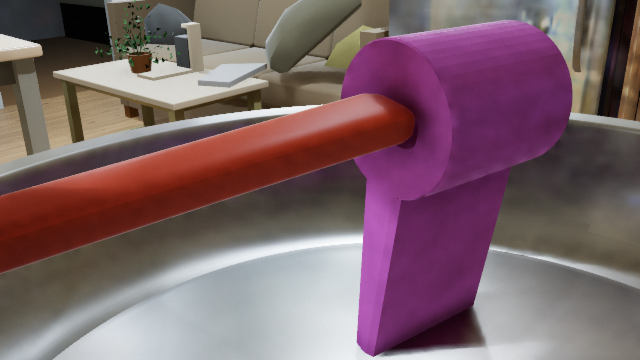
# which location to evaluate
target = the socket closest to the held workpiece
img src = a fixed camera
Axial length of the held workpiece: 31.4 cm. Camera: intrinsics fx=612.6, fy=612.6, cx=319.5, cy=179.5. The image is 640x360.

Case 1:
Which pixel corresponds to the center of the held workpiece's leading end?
(399, 112)

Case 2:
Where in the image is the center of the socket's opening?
(390, 121)

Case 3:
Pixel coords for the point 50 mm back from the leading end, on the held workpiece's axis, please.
(204, 171)

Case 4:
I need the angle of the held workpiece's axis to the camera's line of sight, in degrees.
49°

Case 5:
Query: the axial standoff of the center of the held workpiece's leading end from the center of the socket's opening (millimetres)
0.6 mm

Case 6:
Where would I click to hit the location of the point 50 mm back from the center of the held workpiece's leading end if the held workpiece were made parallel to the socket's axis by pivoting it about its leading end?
(203, 159)

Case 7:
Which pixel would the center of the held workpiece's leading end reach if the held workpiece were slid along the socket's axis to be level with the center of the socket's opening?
(401, 112)

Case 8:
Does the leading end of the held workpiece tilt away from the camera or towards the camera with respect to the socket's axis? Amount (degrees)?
Towards, 1°

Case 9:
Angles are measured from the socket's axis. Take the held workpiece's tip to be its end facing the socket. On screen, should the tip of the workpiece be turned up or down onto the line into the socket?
down

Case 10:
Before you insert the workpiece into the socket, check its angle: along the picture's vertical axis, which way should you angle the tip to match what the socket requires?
Down

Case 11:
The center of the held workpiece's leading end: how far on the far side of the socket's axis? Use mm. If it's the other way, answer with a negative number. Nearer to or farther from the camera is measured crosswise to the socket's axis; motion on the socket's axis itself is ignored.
-4.4

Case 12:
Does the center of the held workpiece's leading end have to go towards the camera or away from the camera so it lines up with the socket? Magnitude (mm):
Away, 4.4 mm

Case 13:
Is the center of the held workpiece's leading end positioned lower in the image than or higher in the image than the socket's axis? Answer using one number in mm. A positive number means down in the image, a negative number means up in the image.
-1.5

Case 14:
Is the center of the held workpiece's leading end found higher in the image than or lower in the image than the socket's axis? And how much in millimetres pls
Higher, 1.5 mm
